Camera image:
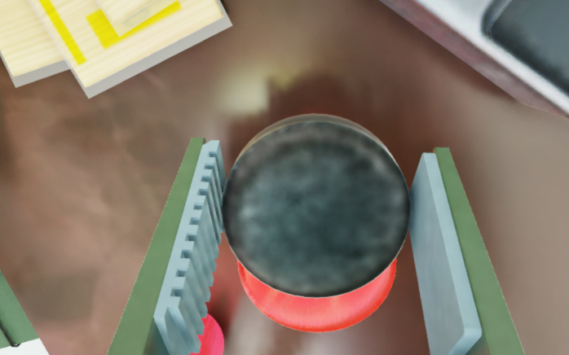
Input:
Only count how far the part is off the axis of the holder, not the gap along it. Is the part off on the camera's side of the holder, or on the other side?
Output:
the camera's side
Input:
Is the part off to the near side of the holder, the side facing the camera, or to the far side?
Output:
near
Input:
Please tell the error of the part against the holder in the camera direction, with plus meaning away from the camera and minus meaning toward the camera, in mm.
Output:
-23.2 mm
